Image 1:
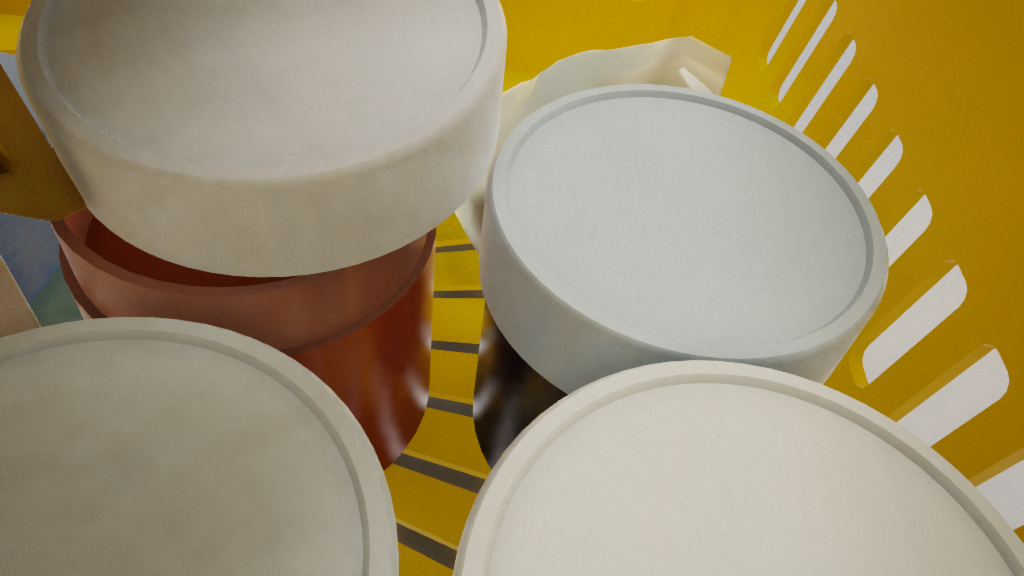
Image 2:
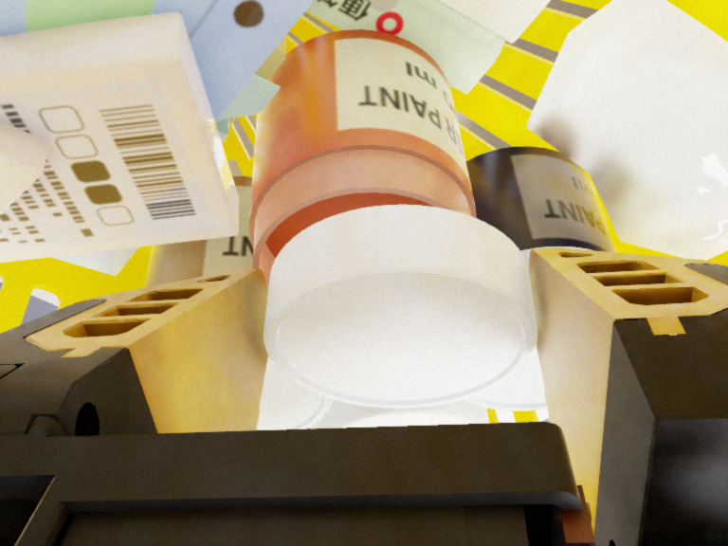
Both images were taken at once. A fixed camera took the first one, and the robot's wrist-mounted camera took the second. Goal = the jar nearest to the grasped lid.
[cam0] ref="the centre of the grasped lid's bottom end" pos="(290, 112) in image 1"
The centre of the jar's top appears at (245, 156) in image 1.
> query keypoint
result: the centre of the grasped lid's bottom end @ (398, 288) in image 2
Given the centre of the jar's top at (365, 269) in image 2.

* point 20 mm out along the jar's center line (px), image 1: (219, 18)
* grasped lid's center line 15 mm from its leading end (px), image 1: (272, 12)
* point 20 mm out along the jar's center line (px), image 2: (370, 346)
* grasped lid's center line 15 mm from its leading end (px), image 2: (399, 350)
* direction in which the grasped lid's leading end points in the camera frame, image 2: [0.02, -0.81, 0.59]
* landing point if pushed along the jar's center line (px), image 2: (396, 269)
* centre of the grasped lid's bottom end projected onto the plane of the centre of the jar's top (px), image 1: (294, 144)
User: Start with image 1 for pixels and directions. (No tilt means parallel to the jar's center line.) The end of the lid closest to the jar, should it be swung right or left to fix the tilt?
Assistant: It should be swung left.
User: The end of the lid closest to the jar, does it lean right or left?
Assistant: It leans right.
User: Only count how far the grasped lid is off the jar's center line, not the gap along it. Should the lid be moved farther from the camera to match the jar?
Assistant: No
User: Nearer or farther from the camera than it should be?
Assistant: farther
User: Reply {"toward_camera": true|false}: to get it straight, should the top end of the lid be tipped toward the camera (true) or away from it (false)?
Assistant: {"toward_camera": false}
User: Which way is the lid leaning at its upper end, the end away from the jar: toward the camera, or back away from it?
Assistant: Toward the camera
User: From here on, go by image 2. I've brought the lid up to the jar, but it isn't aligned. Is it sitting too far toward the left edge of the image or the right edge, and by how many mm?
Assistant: The right edge, 7 mm
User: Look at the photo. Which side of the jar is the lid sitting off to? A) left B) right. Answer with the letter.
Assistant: B
